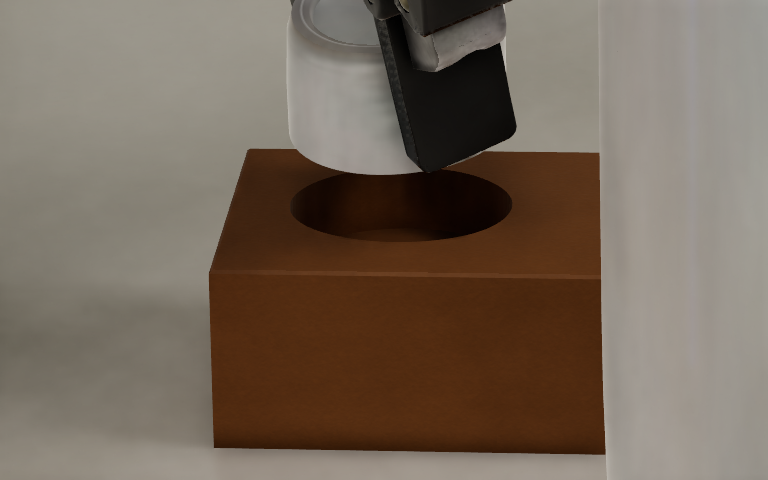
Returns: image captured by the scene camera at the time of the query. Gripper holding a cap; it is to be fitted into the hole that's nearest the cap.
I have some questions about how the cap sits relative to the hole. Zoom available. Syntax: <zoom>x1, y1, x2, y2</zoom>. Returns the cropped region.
<zoom>190, 0, 620, 430</zoom>
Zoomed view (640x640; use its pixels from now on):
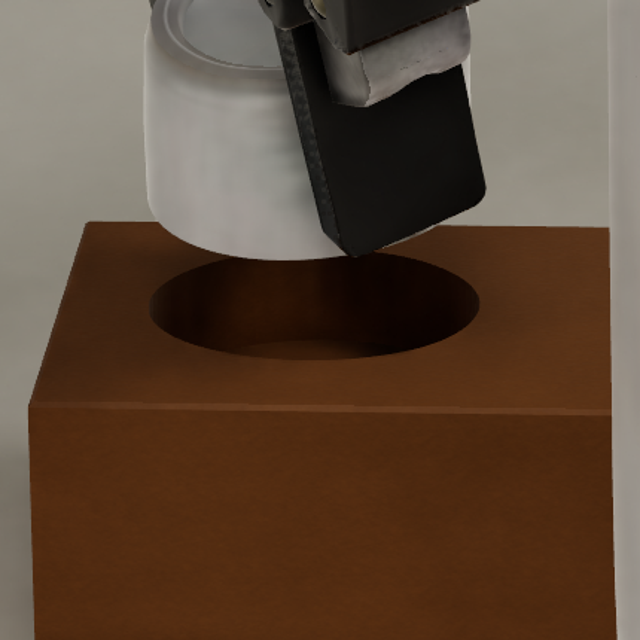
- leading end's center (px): [308, 182]
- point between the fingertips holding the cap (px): [331, 154]
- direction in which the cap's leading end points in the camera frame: [0.06, 0.85, 0.52]
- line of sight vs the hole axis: 70 degrees
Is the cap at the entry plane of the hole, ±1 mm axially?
no
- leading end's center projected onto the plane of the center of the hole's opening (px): [309, 307]
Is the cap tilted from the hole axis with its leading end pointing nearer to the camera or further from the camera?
further
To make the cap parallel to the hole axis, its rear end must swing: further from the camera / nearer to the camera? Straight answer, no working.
further
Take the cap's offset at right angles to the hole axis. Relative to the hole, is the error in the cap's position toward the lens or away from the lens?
Toward the lens
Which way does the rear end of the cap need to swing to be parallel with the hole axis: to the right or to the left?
right
